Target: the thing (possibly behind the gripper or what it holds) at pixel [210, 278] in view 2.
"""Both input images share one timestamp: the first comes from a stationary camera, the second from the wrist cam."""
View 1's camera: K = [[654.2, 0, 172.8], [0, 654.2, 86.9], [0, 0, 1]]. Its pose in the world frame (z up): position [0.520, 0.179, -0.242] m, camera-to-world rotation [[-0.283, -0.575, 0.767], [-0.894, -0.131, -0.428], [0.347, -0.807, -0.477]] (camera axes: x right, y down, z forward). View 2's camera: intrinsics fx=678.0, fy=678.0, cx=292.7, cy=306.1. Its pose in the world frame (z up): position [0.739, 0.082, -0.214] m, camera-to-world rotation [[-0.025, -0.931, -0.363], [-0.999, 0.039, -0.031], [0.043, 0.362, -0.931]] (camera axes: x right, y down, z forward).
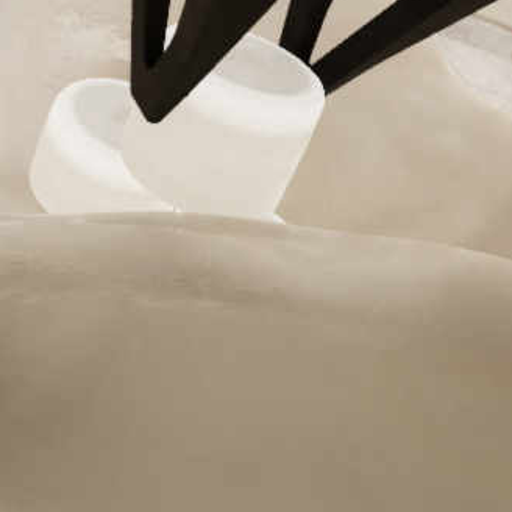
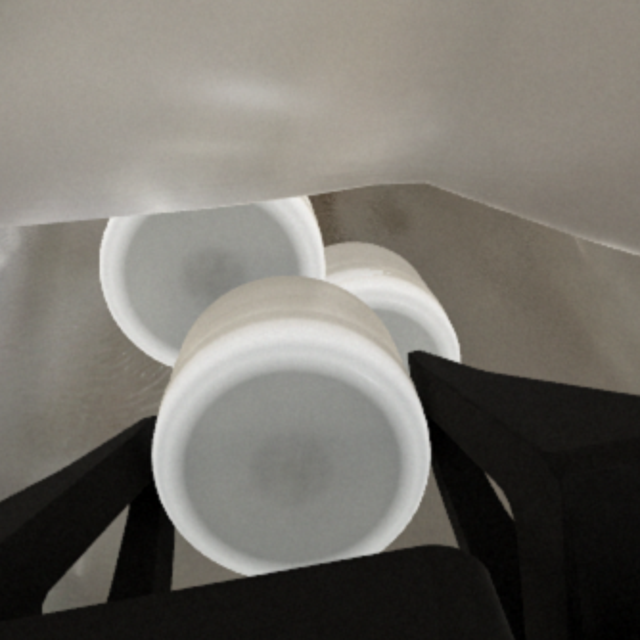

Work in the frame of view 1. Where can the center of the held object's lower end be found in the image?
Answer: [200, 166]

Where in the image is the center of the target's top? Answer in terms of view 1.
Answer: [129, 117]

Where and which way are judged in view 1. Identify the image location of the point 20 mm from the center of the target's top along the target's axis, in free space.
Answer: [149, 69]

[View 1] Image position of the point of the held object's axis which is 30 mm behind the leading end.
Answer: [233, 86]

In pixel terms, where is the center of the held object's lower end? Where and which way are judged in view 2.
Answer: [288, 384]

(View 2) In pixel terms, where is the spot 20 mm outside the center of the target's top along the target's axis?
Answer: [203, 311]

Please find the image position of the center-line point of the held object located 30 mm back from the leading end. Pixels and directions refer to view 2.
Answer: [291, 445]

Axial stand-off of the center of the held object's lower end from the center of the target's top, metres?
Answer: 0.0030 m

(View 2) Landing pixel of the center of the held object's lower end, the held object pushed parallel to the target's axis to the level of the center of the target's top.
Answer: [288, 378]

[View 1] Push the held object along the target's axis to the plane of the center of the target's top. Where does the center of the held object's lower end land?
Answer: [197, 173]

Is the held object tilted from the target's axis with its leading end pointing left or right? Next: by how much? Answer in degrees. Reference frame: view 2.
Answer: Right, 1°

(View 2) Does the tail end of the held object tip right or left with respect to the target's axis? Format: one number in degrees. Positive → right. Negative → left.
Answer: -1

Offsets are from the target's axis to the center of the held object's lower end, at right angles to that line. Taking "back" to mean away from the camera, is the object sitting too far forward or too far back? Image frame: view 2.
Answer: too far back

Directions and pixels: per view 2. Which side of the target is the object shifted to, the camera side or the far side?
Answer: The far side, 24.7 mm.

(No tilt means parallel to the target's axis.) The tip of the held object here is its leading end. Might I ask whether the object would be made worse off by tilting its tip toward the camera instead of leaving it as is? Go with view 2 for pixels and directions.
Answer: No

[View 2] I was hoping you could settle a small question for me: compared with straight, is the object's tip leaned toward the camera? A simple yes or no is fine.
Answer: No

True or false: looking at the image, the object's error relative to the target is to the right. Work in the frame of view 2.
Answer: True

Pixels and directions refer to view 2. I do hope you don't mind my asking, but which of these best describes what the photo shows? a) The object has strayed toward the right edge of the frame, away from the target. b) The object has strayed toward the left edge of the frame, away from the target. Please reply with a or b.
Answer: a
